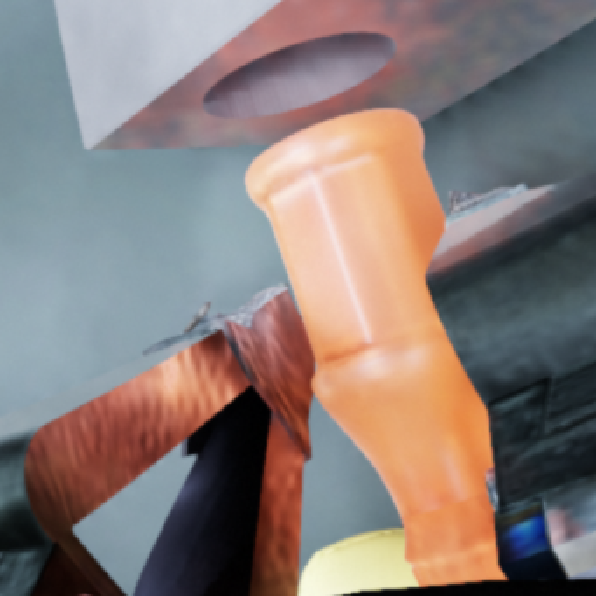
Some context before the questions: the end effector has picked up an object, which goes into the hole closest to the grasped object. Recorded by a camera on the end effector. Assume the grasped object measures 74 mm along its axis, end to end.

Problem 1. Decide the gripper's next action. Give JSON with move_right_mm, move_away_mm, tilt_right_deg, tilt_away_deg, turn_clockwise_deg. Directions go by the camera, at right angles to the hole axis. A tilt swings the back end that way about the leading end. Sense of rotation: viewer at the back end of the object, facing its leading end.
{"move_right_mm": -1.1, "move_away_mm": -10.7, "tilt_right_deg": -1, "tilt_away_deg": 3, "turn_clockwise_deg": 0}
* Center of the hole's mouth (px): (300, 78)
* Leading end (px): (329, 145)
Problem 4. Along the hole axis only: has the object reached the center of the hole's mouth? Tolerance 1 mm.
No
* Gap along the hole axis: 9.1 mm
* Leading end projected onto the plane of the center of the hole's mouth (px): (313, 95)
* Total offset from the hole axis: 10.7 mm
